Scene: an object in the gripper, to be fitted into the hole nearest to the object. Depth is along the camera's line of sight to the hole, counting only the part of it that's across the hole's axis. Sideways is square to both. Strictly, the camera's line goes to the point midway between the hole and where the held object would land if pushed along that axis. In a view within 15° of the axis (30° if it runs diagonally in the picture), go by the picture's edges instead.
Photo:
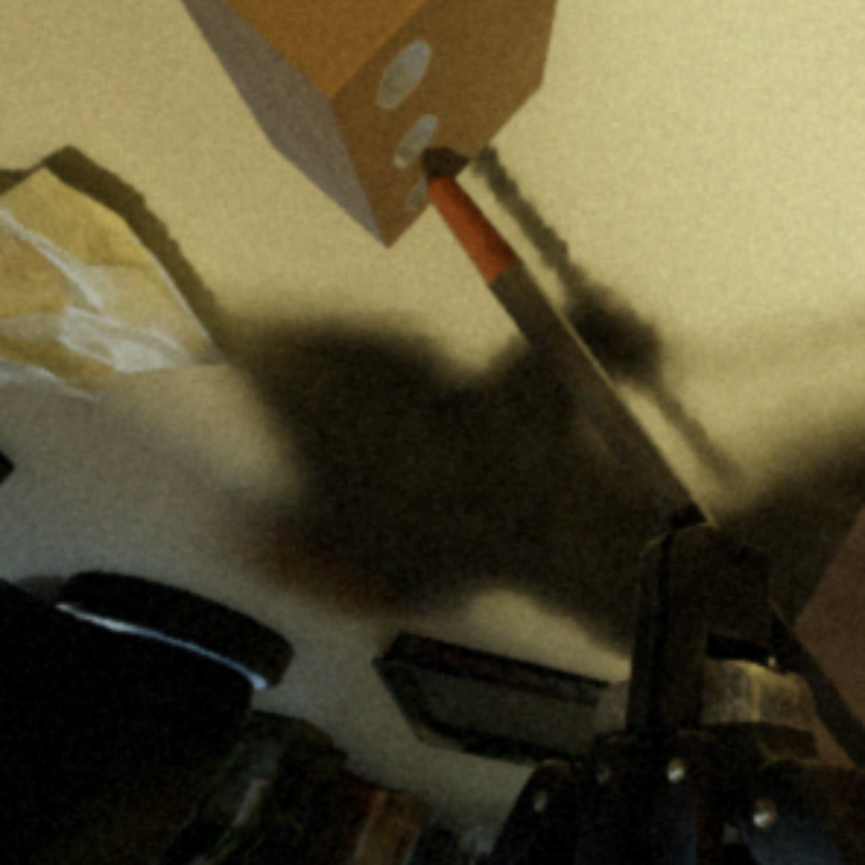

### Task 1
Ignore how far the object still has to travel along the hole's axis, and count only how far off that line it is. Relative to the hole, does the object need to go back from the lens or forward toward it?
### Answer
Back from the lens, 2.3 mm.
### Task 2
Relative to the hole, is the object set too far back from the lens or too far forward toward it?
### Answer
Too far forward toward the lens, 2.3 mm.
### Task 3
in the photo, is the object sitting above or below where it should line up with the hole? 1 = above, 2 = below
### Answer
2
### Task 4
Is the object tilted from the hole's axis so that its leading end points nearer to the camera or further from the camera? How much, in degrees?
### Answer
1.4° nearer
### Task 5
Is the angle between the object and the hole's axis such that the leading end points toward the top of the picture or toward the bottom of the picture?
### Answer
up
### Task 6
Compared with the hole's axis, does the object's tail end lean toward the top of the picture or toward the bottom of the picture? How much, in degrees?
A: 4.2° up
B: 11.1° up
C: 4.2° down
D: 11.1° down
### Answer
D
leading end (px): (425, 166)
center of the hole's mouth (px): (415, 142)
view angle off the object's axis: 76.5°
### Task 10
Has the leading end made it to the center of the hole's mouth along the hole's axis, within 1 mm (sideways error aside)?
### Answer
no
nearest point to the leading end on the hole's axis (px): (435, 161)
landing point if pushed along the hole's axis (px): (404, 147)
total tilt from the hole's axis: 11.2°
